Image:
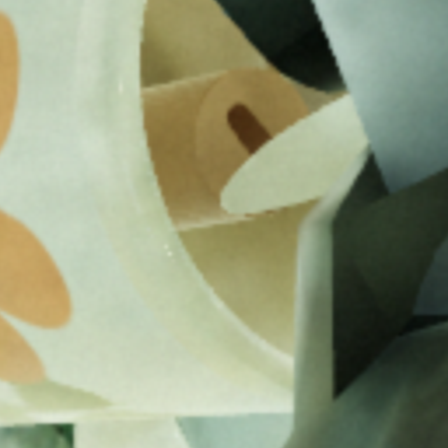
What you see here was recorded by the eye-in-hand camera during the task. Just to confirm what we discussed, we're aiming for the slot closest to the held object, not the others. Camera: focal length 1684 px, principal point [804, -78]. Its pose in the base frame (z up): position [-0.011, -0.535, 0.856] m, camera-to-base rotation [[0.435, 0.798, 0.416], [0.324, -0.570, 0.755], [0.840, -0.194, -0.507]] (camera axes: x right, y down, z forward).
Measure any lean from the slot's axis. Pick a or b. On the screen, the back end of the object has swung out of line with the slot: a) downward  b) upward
b

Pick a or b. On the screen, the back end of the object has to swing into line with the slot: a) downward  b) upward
a

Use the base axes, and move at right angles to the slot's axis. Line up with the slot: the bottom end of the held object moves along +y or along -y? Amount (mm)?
18.2 mm +y

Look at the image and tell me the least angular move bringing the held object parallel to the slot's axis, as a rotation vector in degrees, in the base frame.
[11, 9, 0]

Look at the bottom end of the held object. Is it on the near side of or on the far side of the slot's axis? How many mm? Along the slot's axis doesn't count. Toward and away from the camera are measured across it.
16.2 mm to the near side

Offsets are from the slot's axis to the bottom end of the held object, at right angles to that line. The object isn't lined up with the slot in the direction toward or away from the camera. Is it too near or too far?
Too near

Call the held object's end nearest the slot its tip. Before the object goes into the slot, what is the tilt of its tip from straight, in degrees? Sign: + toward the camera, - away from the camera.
+4°

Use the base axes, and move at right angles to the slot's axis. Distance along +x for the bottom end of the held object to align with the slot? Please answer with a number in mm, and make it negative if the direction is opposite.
2.2
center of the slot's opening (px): [257, 140]
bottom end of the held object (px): [224, 205]
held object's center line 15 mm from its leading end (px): [296, 168]
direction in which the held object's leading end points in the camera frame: [-0.81, 0.42, 0.41]
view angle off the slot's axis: 41°
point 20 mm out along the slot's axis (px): [347, 123]
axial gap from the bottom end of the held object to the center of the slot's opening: 10.2 mm
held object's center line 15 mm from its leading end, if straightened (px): [296, 193]
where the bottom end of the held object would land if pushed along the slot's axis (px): [177, 213]
